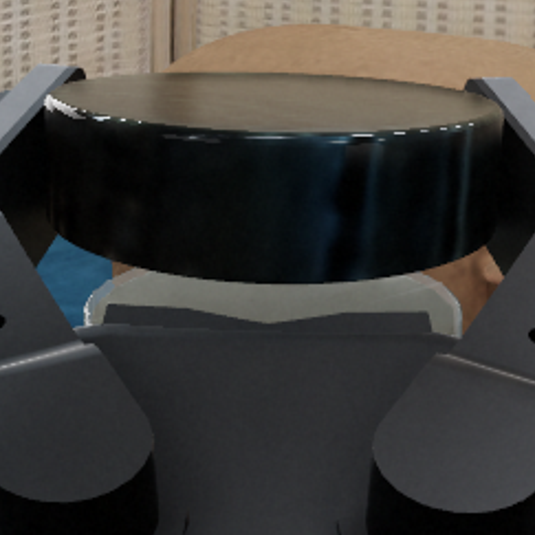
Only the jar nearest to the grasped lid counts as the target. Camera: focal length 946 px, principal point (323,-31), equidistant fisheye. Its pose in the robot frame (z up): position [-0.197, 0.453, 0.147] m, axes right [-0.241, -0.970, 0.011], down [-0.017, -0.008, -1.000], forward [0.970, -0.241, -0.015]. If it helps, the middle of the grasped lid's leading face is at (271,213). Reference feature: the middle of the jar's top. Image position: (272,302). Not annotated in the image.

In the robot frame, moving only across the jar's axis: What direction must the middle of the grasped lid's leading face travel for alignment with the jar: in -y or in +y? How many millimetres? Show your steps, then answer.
Move right ≈ 0.2 mm, along [-0.19, -0.98, 0.00]
Move away from the camera ≈ 4.2 mm, along [0.98, -0.19, 0.00]
y: 0.2 × -0.98 + 4.2 × -0.19 = -1.0 mm
Answer: 1.0 mm -y
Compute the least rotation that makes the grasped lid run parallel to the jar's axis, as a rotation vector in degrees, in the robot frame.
[-1, -1, 0]
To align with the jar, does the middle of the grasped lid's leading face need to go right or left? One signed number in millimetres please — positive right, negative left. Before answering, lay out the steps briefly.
Bottom at (271,213), jar at (272,302)
Gap along the axis ≈ 15.6 mm
Pushed straight on, it lands at (271,312)
Its miss has a component of 1.3 px left
Scale that way ≈ 6.65 px/mm
Offset = 1.3 / 6.65 = 0.2 mm
Answer: 0.2
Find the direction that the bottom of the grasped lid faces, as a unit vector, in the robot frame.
[-0.01, 0.02, -1.00]
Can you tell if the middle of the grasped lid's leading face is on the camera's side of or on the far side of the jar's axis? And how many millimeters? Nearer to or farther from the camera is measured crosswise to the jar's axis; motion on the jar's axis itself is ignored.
4.2 mm to the camera's side
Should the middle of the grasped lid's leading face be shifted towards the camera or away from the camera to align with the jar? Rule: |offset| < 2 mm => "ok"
Away
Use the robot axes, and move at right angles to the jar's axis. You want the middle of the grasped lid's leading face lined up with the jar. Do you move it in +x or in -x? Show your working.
Move right ≈ 0.2 mm, along [-0.19, -0.98, 0.00]
Move away from the camera ≈ 4.2 mm, along [0.98, -0.19, 0.00]
x: 0.2 × -0.19 + 4.2 × 0.98 = 4.1 mm
Answer: +x
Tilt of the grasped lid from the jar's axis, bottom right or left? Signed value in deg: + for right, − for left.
-1
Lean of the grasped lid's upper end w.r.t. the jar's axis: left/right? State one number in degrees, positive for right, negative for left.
1
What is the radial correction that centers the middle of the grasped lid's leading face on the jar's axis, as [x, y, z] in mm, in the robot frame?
[4.1, -1.0, 0.0]
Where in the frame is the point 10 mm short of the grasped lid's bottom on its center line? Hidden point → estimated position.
(273,146)
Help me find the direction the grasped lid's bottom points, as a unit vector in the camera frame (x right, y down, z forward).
[-0.03, 1.00, 0.00]
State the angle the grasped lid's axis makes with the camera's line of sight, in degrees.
75
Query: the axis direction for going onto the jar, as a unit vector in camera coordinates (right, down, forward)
[-0.01, 1.00, 0.01]
